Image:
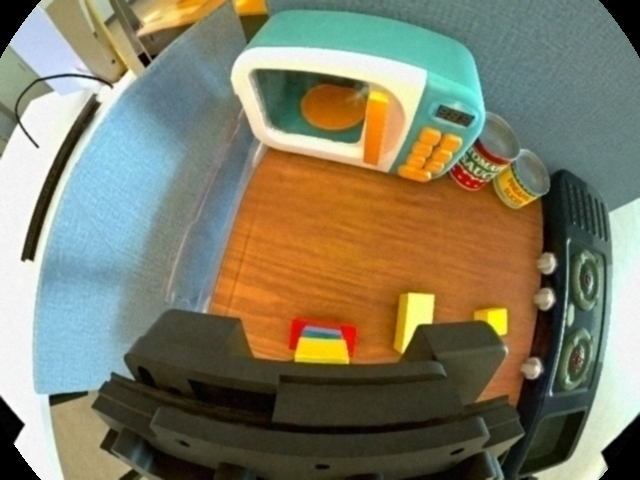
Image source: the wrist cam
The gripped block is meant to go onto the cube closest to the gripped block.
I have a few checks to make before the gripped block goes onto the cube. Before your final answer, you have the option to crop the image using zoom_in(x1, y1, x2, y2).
zoom_in(290, 300, 390, 400)
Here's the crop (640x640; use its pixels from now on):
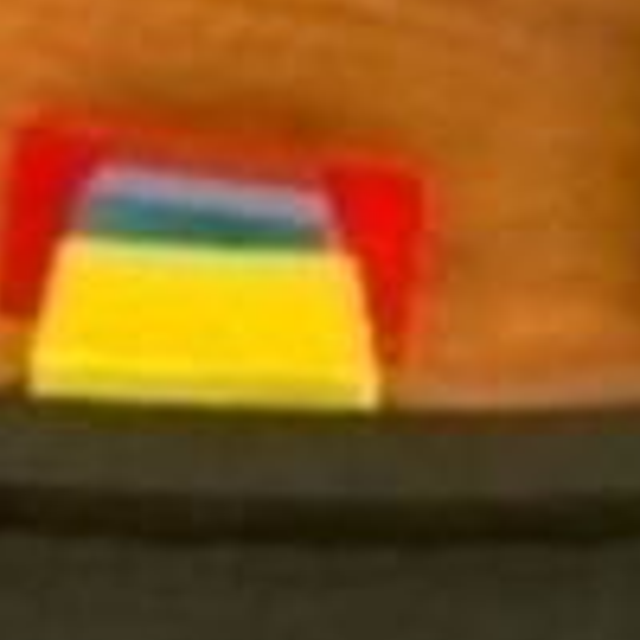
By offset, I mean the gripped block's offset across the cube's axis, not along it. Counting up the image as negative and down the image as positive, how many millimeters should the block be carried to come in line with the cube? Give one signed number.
-1.8 mm
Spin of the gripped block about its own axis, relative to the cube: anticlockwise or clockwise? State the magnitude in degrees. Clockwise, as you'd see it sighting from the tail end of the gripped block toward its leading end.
4° anticlockwise
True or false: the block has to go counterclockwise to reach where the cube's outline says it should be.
False.
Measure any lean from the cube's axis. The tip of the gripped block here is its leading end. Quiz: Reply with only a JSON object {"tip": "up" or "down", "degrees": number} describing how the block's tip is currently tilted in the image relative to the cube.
{"tip": "up", "degrees": 12}
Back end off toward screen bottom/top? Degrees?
Toward screen bottom, 12°
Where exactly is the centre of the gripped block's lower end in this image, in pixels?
[196, 369]
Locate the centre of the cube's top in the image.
[190, 335]
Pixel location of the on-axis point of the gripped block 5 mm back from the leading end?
[196, 390]
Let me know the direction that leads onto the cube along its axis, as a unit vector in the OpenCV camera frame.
[0.02, 0.22, 0.98]
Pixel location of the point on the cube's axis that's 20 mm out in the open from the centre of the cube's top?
[186, 378]
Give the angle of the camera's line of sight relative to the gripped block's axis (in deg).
26
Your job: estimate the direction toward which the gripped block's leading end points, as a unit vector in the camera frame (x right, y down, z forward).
[0.01, 0.02, 1.00]
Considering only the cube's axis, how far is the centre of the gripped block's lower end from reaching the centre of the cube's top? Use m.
Hard to tell from nearly end-on: roughly 0.0000 to 0.0200 m. A look from the side would help.
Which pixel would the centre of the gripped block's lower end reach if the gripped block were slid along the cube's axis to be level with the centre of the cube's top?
[197, 351]
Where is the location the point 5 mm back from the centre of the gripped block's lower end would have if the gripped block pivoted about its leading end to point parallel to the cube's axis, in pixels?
[196, 380]
